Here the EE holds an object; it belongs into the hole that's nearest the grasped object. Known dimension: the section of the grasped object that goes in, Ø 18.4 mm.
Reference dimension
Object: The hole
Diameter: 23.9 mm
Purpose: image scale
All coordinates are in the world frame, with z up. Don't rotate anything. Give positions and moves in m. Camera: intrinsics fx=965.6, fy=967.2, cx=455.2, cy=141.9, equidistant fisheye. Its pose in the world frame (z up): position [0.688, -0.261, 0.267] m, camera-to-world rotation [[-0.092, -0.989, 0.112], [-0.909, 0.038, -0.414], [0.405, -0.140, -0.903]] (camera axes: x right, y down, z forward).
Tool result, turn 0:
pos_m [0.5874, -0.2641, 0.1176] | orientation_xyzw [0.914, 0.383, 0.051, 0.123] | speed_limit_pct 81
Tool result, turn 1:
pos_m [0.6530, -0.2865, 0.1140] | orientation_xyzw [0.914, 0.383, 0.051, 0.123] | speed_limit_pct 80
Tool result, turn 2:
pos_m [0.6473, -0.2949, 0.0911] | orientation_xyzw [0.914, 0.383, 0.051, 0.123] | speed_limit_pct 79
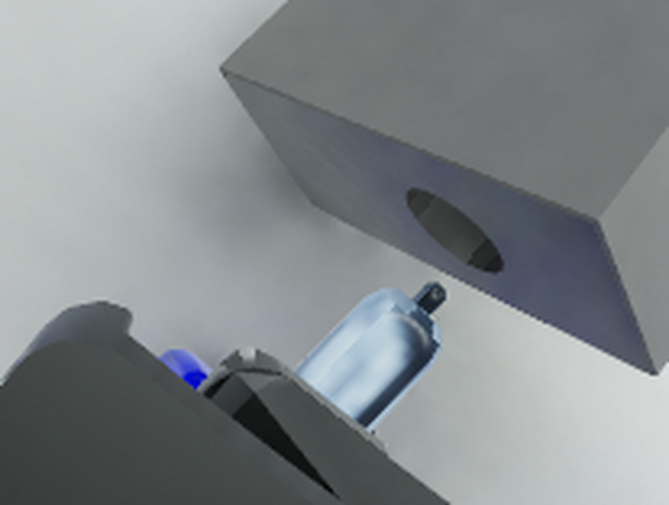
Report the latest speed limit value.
79%
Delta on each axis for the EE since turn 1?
[-0.0057, -0.0084, -0.0229]
